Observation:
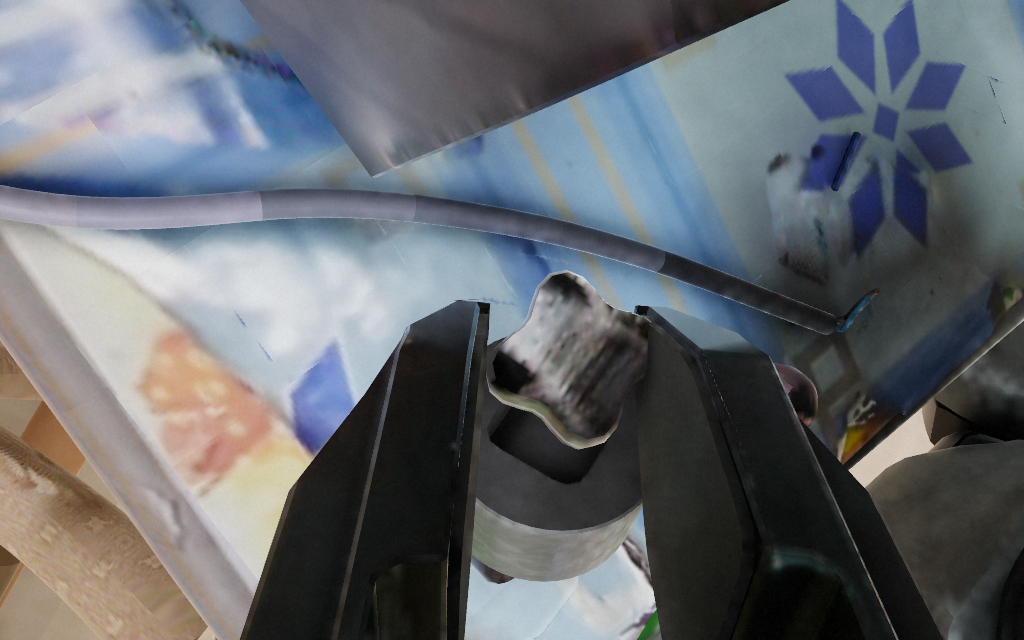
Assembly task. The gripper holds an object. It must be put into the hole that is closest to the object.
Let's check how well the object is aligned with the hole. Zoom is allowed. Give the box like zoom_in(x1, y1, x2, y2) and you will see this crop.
zoom_in(300, 220, 720, 640)
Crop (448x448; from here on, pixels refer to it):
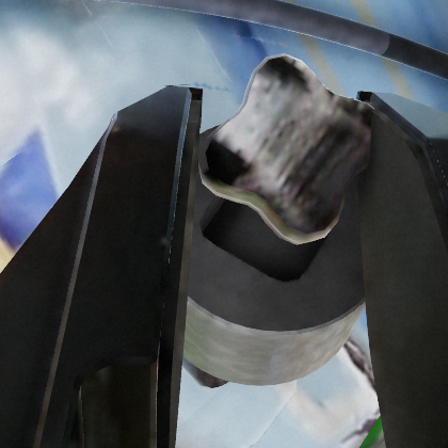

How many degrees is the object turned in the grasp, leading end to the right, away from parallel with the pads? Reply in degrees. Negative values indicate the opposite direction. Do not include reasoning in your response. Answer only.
-1

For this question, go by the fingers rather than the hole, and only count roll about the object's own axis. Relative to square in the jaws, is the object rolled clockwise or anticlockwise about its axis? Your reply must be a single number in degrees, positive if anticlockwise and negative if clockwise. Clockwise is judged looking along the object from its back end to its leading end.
-31

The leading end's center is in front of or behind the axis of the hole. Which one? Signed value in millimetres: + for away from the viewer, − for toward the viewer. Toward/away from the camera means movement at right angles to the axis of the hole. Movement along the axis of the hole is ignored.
-7

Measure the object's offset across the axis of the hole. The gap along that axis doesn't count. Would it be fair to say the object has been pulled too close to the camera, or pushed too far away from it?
pulled

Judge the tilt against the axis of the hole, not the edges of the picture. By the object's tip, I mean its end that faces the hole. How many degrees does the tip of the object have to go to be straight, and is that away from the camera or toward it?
25°, toward the camera

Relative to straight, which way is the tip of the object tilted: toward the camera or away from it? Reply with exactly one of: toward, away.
away
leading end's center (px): [285, 157]
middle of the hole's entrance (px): [271, 215]
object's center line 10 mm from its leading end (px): [294, 146]
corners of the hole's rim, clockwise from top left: [251, 147], [348, 201], [293, 291], [190, 230]
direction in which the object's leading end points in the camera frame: [-0.03, 0.20, 0.98]
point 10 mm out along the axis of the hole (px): [279, 183]
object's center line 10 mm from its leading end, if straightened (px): [297, 113]
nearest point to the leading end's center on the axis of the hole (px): [297, 115]
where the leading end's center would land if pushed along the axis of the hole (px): [260, 254]
